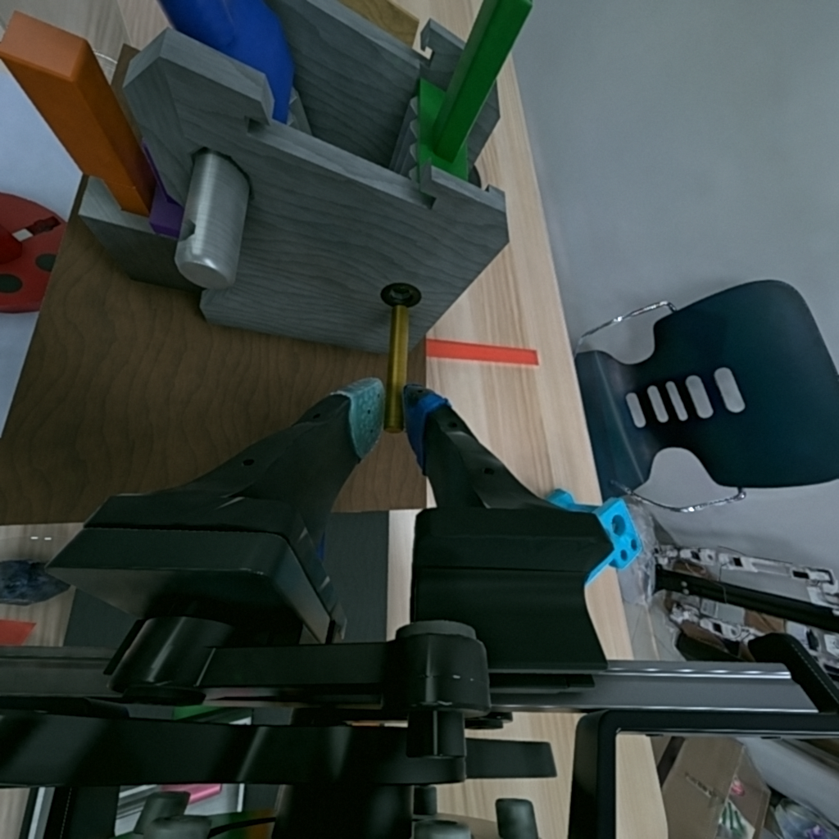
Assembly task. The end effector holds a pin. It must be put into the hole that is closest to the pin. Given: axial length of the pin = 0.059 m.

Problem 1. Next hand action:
Tilt the pin's tail end 10 deg farther from the camera, pivoting on its leading end. Shift the pin 9 mm closer to the camera. Then push it straight in.
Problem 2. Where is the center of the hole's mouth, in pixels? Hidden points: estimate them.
(401, 296)
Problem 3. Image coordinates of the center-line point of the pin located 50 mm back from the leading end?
(394, 408)
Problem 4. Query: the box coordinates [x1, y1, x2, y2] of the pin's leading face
[391, 304, 408, 316]
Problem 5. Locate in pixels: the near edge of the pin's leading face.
(400, 304)
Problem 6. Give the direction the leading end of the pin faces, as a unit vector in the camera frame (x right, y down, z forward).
[0.02, -0.93, 0.37]
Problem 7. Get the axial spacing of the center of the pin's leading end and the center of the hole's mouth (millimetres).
1 mm
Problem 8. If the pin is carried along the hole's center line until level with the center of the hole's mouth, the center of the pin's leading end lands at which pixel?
(400, 308)
